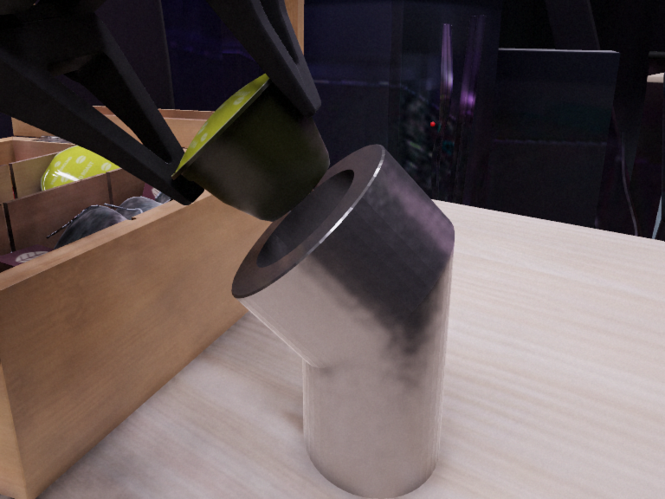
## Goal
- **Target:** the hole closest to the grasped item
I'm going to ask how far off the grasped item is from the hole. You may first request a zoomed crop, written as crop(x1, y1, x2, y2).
crop(190, 80, 470, 360)
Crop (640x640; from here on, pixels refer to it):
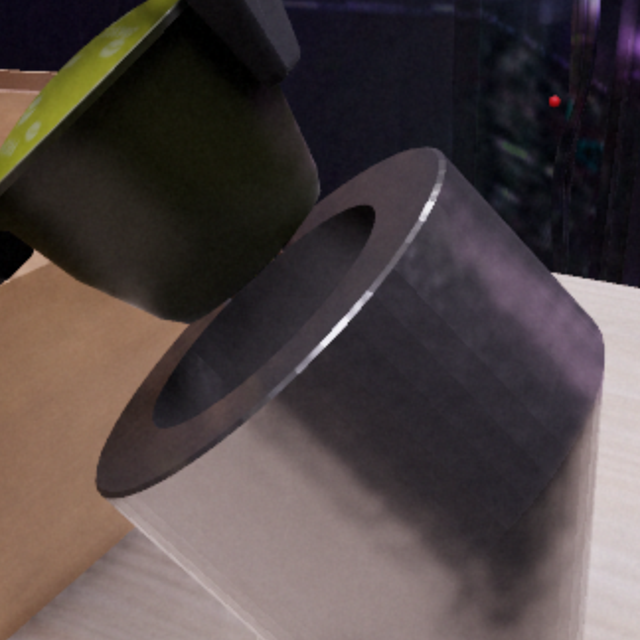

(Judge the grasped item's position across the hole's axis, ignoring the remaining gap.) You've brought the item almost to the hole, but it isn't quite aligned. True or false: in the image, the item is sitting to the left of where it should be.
False

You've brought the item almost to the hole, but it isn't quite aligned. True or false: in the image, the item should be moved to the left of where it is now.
True

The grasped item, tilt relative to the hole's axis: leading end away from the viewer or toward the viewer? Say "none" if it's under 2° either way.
none

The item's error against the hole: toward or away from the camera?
Away

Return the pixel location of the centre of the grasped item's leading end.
(255, 259)

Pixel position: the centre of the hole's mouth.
(261, 313)

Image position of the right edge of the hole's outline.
(370, 205)

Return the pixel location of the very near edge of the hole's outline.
(287, 342)

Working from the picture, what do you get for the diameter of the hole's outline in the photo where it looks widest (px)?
308 px

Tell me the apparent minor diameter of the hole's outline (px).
70 px

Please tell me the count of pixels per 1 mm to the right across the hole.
6.7

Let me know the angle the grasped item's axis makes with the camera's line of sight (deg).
80°

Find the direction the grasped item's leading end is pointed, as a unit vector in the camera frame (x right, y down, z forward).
[0.68, 0.68, 0.28]

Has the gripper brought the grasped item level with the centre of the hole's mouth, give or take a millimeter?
no

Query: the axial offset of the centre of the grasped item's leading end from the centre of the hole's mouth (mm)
5.1 mm

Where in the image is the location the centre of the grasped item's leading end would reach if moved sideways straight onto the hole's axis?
(237, 290)

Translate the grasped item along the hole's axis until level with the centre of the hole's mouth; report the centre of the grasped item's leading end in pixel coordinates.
(278, 282)

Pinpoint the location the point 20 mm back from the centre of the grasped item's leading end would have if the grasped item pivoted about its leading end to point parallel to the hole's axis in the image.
(161, 164)
